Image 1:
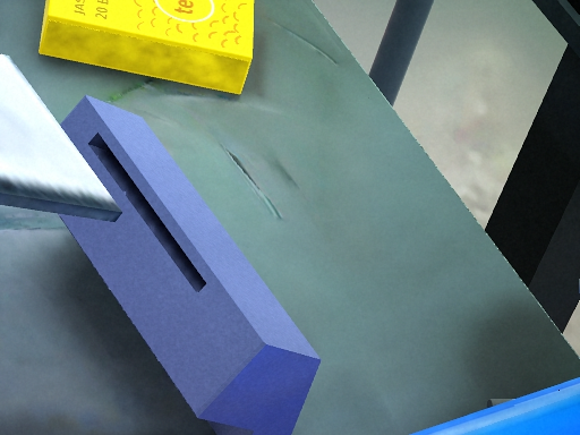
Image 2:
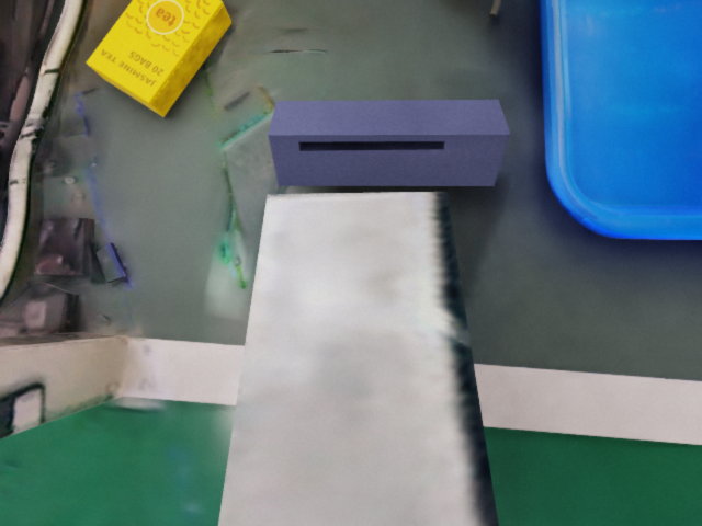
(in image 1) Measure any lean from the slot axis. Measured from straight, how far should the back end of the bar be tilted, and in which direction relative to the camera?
2°, toward the camera
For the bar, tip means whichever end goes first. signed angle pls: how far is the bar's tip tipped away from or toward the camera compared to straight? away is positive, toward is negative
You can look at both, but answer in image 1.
-2°
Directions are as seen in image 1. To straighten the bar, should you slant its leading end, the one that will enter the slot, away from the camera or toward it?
away
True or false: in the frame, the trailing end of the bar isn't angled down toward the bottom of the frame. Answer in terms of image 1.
False
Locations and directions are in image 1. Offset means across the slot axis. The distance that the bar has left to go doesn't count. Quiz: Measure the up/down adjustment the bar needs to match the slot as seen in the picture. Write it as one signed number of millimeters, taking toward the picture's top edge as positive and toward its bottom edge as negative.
-14.1 mm
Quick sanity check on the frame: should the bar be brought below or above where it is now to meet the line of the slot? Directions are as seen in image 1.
Below
